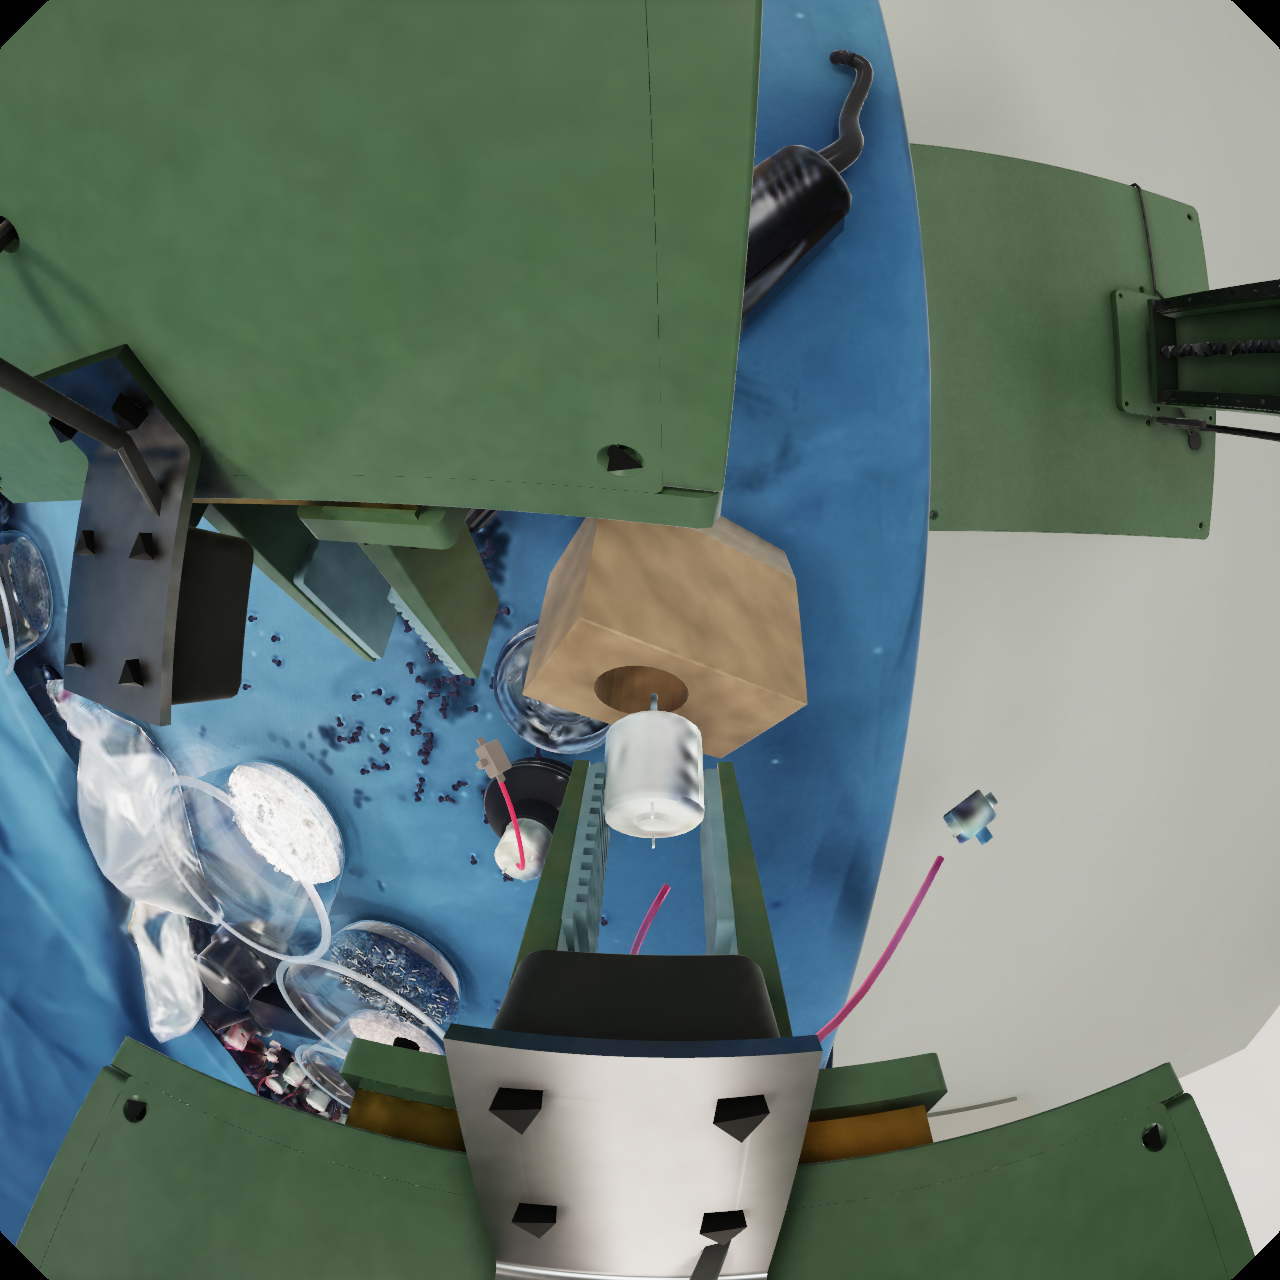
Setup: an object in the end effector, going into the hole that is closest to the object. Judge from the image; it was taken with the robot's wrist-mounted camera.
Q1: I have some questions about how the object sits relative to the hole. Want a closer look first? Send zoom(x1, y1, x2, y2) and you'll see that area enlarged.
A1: zoom(450, 520, 990, 1060)
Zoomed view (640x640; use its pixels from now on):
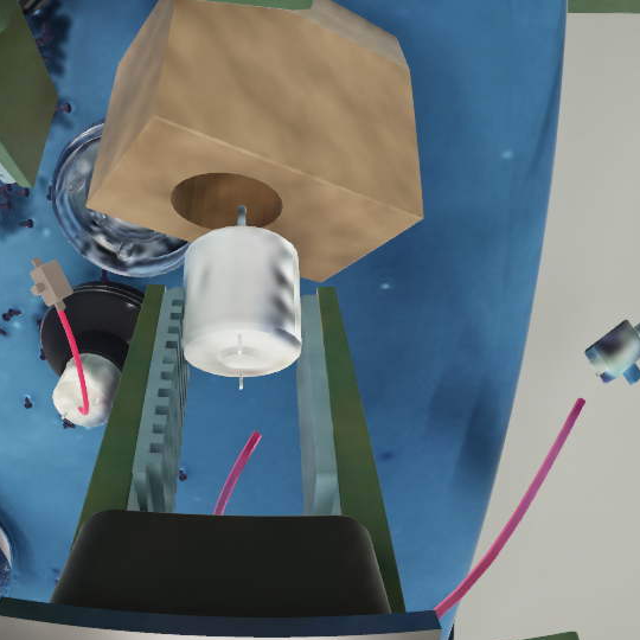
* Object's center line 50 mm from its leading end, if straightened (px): (222, 428)
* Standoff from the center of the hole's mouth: 5 mm
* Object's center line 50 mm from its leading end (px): (239, 422)
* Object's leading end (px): (241, 207)
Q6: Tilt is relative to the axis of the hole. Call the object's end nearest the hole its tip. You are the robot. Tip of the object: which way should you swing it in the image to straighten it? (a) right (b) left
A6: a
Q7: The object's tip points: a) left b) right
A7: a
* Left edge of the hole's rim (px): (170, 199)
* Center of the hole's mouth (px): (226, 204)
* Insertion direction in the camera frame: [0.08, -0.80, 0.59]
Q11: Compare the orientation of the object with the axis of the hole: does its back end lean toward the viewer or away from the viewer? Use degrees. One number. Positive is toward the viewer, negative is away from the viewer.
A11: 6
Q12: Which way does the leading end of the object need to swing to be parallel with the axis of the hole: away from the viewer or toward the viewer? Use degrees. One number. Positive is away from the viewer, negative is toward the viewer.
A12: -6
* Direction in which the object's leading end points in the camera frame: [0.02, -0.74, 0.67]
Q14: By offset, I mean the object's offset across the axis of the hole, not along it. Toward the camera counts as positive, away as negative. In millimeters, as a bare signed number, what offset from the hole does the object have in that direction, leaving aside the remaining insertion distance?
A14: 8
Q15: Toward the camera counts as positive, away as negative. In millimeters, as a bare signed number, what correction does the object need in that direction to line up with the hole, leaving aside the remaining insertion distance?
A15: -8
